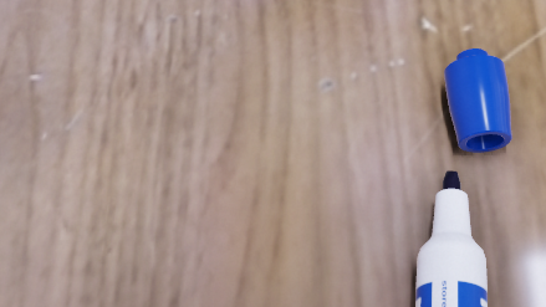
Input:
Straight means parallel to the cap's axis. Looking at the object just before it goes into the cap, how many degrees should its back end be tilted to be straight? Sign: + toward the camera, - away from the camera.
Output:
-9°

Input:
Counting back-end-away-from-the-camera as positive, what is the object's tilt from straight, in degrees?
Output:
-9 degrees

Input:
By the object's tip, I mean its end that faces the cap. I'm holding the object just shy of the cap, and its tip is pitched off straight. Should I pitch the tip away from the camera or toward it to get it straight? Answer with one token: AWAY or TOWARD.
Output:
TOWARD

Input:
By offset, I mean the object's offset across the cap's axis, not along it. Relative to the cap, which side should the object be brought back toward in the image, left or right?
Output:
Right

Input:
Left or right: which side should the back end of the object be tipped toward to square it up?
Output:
Right

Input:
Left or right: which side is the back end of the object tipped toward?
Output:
Left

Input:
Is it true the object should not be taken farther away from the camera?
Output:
Yes

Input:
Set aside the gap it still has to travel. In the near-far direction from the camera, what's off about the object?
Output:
It's too far from the camera.

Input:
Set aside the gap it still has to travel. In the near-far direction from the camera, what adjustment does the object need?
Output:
Move it nearer the camera.
